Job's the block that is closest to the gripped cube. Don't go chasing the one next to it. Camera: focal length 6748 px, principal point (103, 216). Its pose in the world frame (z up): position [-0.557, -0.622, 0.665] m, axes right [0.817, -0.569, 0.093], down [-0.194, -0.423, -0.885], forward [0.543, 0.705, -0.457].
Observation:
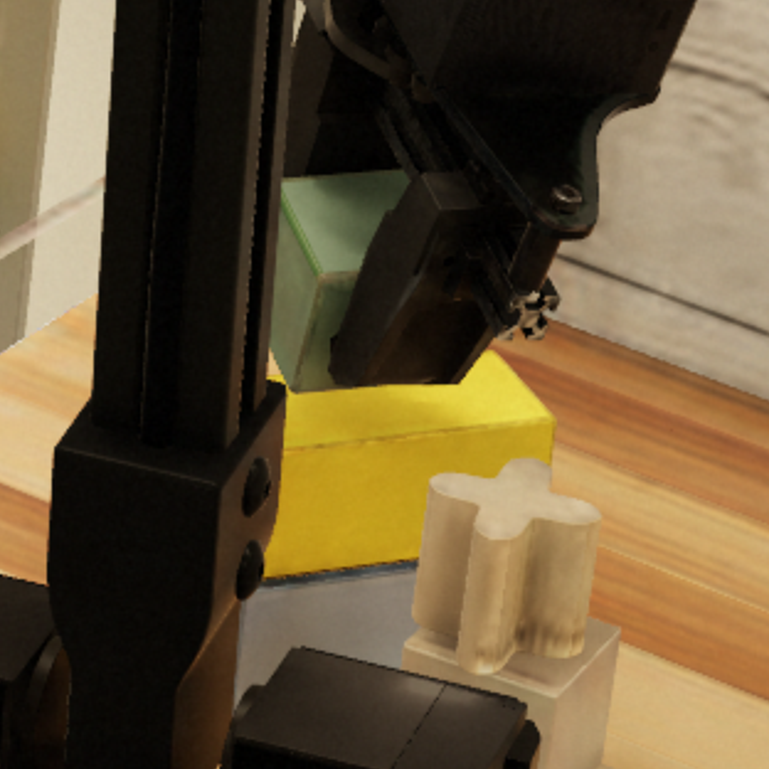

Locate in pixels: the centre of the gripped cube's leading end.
(338, 338)
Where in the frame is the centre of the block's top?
(384, 398)
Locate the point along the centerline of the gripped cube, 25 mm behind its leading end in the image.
(365, 238)
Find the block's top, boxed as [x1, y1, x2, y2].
[207, 346, 560, 453]
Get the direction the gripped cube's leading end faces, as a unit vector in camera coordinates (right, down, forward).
[-0.17, 0.74, 0.64]
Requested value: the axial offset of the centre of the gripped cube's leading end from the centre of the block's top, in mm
21 mm
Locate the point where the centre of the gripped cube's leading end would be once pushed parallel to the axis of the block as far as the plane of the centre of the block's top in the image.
(325, 438)
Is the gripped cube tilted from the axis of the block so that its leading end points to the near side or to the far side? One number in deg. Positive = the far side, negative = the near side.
12.9
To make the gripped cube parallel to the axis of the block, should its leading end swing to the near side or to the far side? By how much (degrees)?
Near side, 12.9 deg
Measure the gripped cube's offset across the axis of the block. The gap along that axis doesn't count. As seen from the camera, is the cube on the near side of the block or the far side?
near
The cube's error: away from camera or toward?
Toward the camera.
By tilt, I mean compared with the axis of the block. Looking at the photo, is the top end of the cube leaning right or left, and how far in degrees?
Right, 6.1°
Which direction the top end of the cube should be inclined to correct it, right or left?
It should be inclined to the left.
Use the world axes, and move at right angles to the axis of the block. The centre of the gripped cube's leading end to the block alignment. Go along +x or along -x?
+x
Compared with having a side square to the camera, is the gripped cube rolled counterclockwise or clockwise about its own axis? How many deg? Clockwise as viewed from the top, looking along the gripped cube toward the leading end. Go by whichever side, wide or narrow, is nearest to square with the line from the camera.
Counterclockwise, 29.6 deg
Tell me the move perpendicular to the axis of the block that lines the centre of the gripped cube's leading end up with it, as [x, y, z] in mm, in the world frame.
[19.4, 7.7, 0.0]
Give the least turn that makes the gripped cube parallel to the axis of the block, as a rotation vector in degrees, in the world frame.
[-14, 4, 0]
